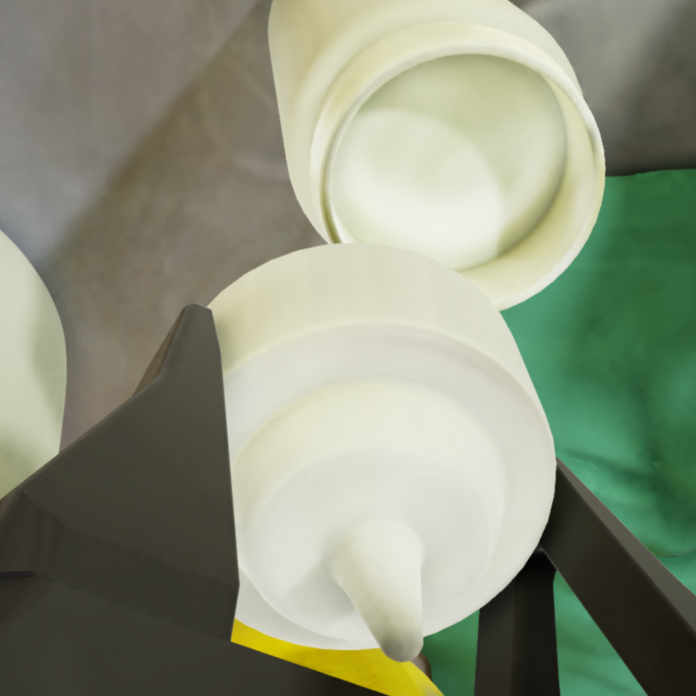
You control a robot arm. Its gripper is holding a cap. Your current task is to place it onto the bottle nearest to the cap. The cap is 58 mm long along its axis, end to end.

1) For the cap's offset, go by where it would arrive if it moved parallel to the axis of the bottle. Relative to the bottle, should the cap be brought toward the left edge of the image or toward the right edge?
It should be brought toward the right edge.
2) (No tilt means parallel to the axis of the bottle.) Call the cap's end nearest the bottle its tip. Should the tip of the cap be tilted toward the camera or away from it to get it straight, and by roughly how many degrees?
Away from the camera, 3°
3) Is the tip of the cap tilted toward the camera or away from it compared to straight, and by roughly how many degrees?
Toward the camera, 3°
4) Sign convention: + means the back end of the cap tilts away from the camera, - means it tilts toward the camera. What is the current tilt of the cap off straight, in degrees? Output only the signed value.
+3
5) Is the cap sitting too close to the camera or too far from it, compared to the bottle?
Too far
